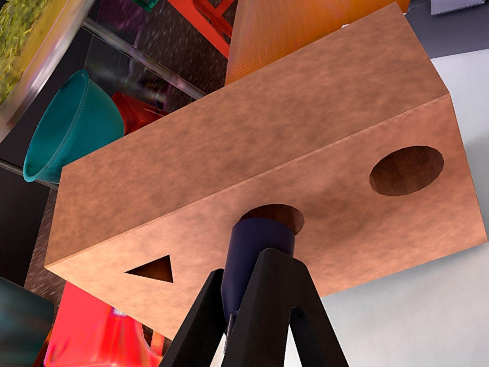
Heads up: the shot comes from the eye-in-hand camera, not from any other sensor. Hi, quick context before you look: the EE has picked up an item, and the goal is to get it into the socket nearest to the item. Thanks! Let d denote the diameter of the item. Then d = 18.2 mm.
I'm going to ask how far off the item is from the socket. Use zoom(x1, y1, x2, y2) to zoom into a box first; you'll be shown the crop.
zoom(190, 150, 330, 290)
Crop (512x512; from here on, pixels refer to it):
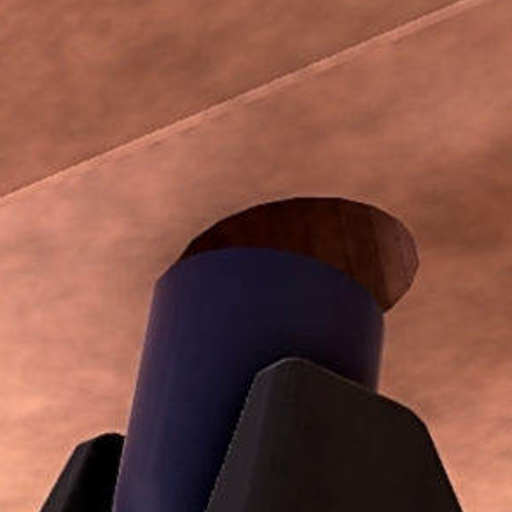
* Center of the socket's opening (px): (295, 275)
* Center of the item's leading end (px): (267, 316)
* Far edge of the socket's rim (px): (305, 344)
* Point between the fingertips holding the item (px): (246, 421)
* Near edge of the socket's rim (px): (283, 198)
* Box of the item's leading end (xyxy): [152, 247, 384, 379]
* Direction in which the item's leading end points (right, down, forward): [0.15, -0.77, 0.63]
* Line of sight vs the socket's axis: 54°
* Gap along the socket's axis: 5.2 mm
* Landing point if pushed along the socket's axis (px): (259, 262)
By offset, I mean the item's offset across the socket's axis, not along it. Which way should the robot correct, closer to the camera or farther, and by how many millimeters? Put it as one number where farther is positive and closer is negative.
+2.5 mm
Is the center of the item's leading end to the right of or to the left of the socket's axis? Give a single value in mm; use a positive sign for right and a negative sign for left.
-2.7
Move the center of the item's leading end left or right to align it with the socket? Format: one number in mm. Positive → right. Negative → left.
2.7
